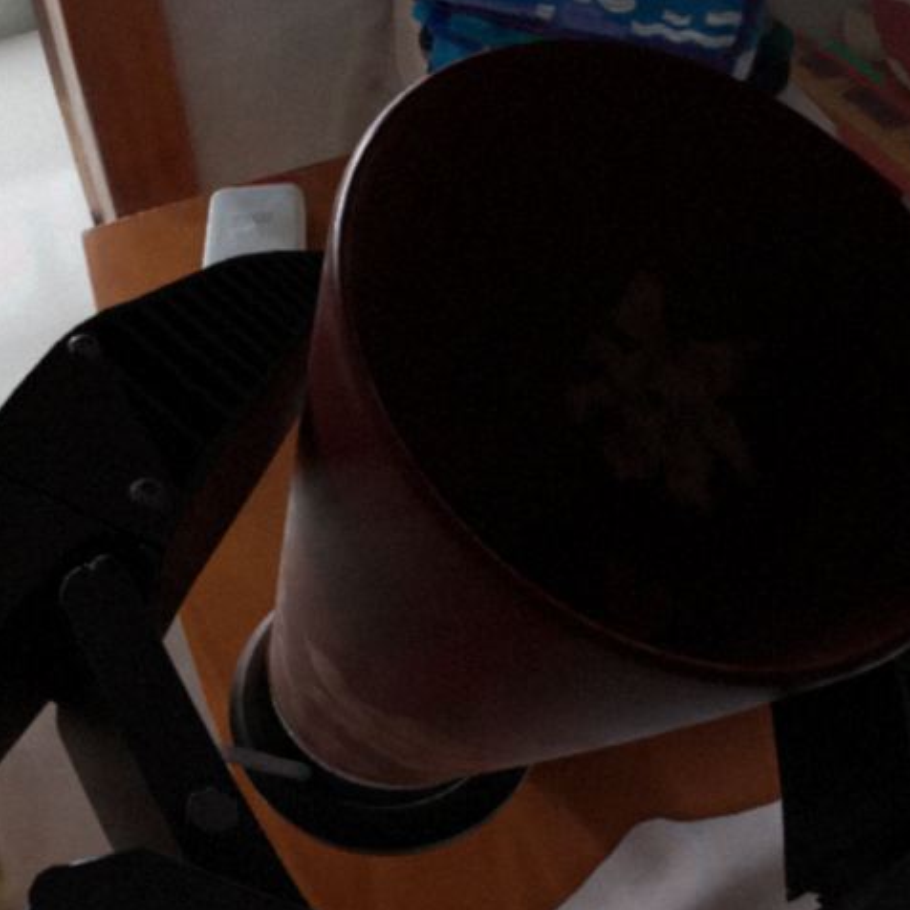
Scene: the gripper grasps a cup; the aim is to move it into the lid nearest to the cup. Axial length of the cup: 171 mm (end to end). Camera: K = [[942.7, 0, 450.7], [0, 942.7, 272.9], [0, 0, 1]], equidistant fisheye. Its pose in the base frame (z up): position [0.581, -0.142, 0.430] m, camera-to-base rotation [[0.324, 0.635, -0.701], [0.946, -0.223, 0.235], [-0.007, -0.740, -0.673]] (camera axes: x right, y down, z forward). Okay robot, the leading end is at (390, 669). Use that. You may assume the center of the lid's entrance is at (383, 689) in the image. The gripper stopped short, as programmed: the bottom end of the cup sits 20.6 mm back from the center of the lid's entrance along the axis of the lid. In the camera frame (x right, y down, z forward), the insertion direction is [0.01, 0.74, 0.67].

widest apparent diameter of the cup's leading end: 244 px
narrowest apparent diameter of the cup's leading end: 228 px
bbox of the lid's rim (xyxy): [258, 582, 509, 808]
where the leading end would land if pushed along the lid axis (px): (394, 698)
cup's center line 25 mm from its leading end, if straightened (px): (383, 628)
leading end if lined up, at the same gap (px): (377, 660)
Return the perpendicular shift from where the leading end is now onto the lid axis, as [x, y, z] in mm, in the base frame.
[-3.6, -2.3, 0.0]
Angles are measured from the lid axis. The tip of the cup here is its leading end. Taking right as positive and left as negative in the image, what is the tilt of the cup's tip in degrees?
-13°
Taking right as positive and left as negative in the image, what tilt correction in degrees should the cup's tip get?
13°
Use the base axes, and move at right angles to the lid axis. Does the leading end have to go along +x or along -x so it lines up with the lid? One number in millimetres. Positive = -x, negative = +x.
3.6
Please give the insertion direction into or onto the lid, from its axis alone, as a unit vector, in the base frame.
[0.00, 0.00, -1.00]
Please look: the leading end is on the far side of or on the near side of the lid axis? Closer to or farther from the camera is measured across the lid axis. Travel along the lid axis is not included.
near side
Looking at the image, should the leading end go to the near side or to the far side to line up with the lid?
far side
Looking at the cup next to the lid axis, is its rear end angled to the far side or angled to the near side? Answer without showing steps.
near side
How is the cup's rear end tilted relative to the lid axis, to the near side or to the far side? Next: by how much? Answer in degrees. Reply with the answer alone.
13° to the near side
